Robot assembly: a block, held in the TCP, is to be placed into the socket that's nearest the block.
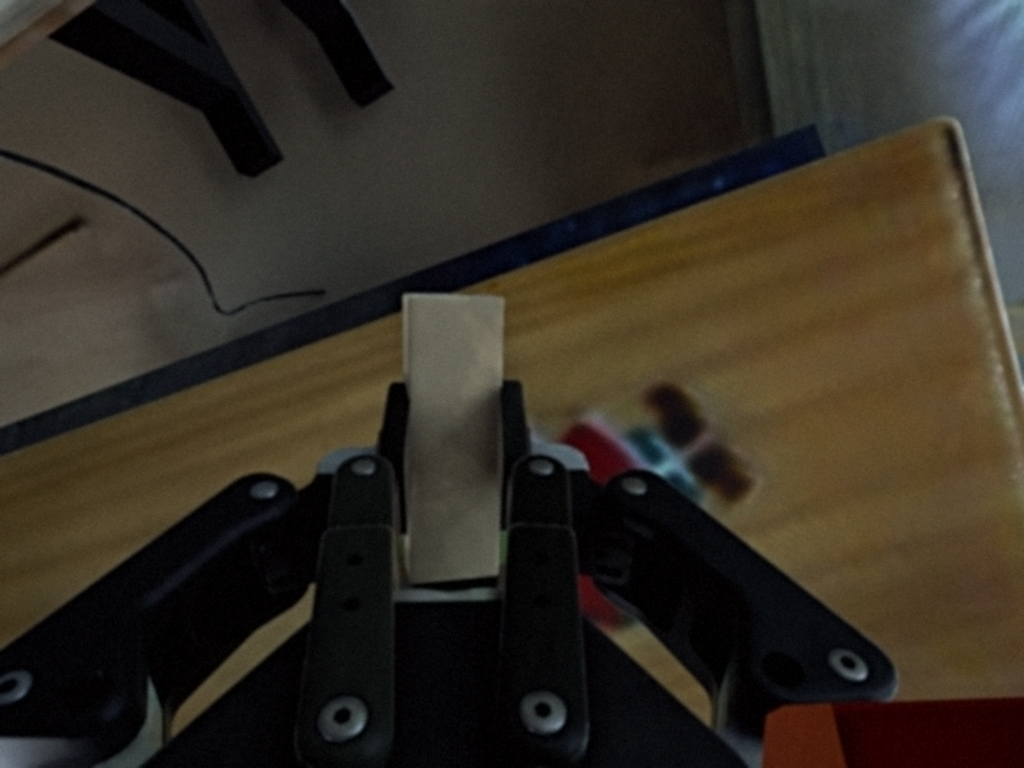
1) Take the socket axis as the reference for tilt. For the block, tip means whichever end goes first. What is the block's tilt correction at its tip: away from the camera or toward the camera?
The tip needs 2° toward the camera.
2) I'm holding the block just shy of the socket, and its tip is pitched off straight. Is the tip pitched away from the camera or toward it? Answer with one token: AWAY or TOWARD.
AWAY
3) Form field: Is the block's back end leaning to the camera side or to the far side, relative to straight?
The back end leans 2° to the camera side.
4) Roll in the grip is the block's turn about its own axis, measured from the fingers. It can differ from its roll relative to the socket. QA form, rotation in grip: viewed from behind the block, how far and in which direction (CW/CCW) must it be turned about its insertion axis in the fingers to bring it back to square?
11° CW
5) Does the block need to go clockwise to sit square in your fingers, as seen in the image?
Yes
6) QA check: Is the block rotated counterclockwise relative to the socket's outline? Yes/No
Yes
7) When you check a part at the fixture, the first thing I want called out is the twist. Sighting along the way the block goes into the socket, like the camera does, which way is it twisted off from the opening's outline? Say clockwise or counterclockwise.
counterclockwise
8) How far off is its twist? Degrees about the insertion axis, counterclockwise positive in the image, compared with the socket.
+18
